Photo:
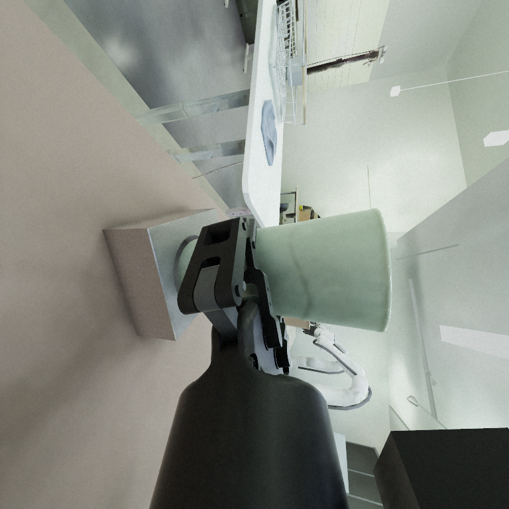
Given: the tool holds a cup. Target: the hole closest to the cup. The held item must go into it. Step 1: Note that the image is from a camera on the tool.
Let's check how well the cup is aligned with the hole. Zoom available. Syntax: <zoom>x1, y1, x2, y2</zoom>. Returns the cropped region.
<zoom>90, 110, 400, 420</zoom>
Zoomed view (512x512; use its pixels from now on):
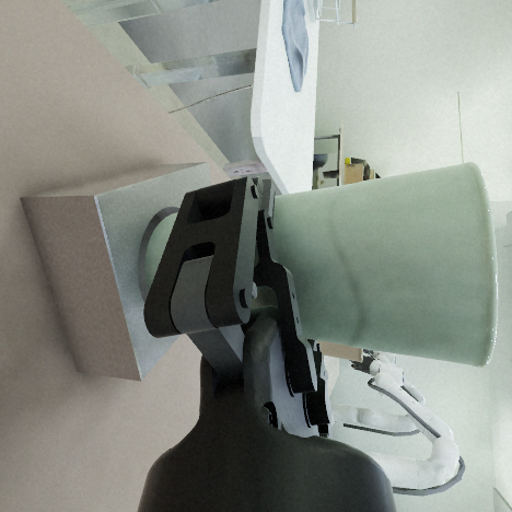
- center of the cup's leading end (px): (181, 264)
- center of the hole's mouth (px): (174, 262)
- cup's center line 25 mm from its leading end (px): (215, 264)
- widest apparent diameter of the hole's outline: 114 px
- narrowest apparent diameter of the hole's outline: 62 px
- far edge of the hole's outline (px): (200, 263)
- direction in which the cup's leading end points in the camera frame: [-0.92, 0.04, 0.39]
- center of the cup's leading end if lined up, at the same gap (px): (181, 263)
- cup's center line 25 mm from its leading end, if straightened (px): (217, 265)
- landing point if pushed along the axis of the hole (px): (174, 264)

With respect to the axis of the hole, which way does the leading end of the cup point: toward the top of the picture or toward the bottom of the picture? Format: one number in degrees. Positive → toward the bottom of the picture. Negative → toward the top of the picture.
2

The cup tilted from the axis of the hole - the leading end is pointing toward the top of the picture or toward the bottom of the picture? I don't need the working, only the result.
down

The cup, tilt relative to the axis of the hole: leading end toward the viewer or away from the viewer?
away

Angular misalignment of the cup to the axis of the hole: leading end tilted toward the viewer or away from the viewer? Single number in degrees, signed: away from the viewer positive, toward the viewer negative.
8

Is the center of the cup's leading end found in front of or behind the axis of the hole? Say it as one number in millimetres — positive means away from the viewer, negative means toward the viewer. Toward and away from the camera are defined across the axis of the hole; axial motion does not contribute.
0.1
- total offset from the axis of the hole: 0.8 mm
